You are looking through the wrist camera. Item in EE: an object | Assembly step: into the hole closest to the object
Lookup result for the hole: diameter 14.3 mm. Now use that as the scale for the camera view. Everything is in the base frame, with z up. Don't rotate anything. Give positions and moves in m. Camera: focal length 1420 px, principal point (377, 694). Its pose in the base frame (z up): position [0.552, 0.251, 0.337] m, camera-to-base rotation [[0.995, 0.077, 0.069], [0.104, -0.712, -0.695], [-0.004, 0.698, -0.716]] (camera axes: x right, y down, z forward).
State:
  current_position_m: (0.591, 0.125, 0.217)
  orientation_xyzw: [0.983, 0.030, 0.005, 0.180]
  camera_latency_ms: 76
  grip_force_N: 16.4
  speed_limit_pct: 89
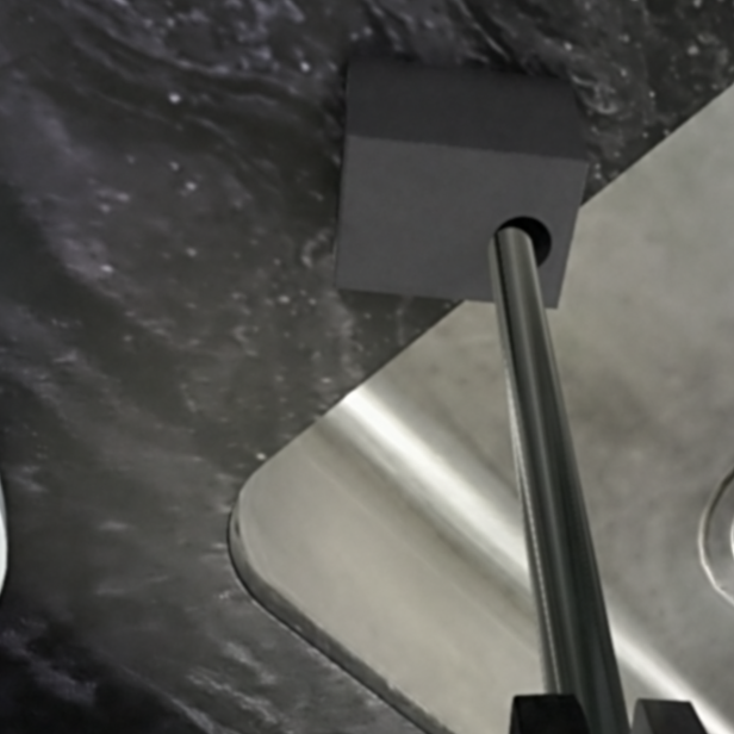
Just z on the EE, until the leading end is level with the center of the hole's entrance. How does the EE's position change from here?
(0.000, 0.000, -0.006)
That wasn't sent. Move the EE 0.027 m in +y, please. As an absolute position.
(0.591, 0.152, 0.217)
